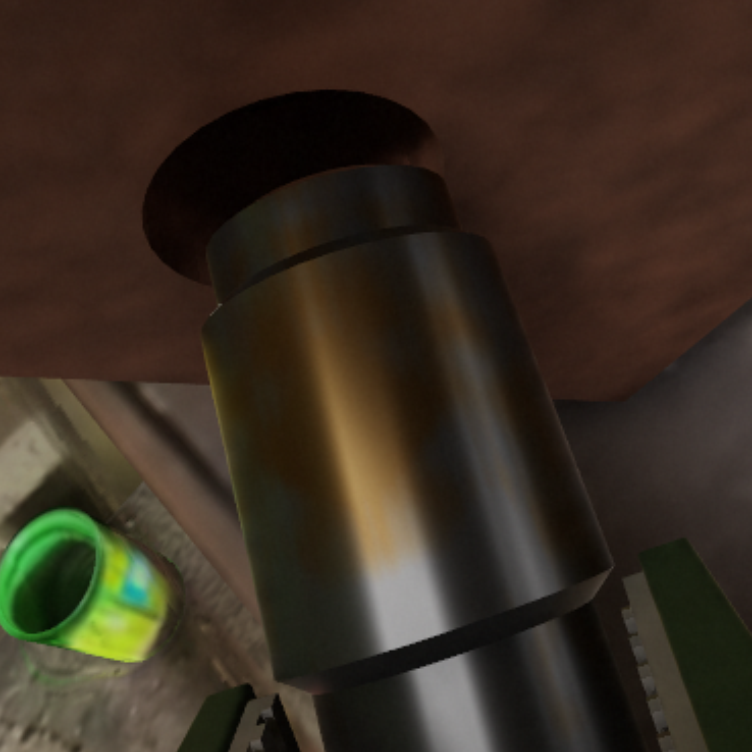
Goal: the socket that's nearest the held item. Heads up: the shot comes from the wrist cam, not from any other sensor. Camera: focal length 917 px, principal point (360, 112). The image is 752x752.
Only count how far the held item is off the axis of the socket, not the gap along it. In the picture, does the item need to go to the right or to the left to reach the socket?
It needs to go to the left.
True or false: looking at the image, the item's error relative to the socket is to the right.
True
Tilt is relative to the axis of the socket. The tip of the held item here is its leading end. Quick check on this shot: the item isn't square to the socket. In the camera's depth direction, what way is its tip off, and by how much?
Toward the camera, 16°
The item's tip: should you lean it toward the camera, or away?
away
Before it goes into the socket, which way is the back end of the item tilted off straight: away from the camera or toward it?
The back end is tilted 16° away from the camera.
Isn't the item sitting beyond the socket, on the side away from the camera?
No
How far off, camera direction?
1.7 mm too close to the camera.
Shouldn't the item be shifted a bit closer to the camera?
No
